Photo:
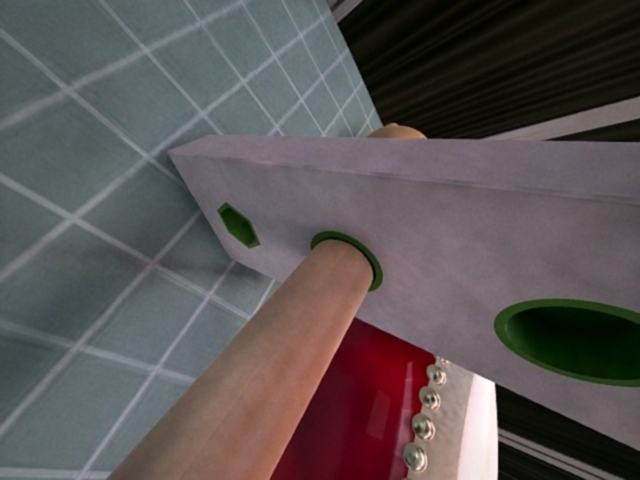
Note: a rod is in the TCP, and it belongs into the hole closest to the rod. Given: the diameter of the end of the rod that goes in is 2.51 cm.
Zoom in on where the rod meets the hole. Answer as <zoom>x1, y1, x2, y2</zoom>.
<zoom>140, 130, 460, 450</zoom>
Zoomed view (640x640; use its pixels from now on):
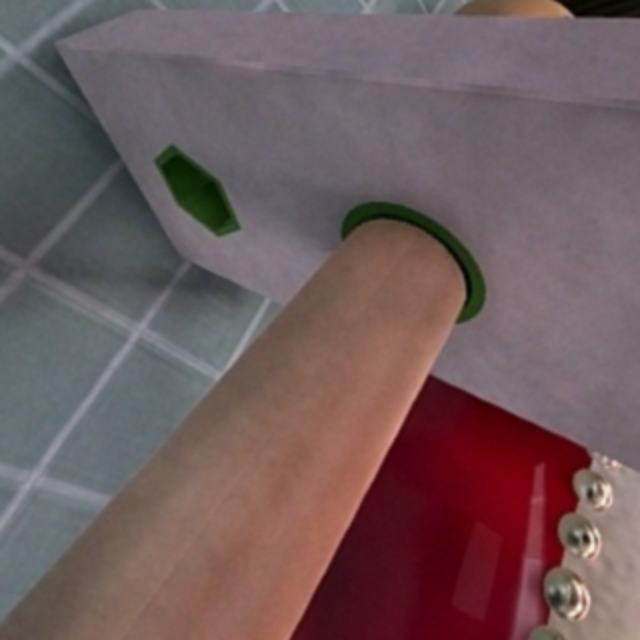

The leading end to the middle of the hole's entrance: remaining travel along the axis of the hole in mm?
1.5 mm

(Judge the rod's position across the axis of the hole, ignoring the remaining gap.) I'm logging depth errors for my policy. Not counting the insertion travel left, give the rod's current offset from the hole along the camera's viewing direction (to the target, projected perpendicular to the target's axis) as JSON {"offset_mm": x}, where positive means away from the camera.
{"offset_mm": -3.8}

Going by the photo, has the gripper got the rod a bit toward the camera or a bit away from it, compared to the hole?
A bit toward the camera, 3.8 mm.

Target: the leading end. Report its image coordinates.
[410, 263]

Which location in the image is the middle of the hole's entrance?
[407, 267]

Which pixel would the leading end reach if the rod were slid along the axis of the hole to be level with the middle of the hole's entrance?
[413, 258]

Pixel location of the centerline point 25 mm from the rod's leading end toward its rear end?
[337, 367]

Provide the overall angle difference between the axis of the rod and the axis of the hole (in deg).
0.9
